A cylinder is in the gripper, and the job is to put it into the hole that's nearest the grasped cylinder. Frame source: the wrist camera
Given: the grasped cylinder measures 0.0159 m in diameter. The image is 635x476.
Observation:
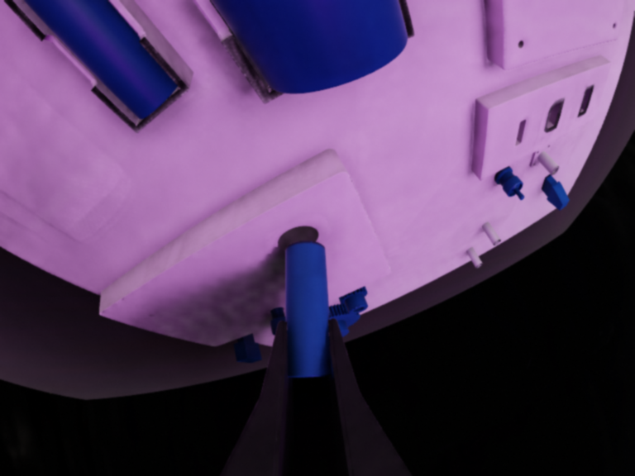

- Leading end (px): (305, 249)
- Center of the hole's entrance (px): (298, 239)
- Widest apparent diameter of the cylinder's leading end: 40 px
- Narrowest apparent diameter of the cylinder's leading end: 18 px
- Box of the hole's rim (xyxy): [278, 226, 318, 251]
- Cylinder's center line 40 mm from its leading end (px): (308, 350)
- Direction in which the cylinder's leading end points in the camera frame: [-0.05, -0.88, 0.48]
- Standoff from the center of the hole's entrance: 5.7 mm
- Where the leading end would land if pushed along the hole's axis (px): (301, 238)

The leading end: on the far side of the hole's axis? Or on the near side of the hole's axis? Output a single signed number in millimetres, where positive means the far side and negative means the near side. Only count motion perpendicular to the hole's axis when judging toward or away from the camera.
-0.5

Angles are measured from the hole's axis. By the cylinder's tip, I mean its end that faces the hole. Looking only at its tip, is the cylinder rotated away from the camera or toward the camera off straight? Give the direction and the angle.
Toward the camera, 4.7°

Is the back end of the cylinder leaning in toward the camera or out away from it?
away

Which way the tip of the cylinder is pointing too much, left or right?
It points too much to the right.

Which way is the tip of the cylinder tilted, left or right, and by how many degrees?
Right, 14.4 degrees

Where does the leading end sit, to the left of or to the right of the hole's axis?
Right

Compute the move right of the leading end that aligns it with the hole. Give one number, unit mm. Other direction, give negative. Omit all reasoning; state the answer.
-1.5
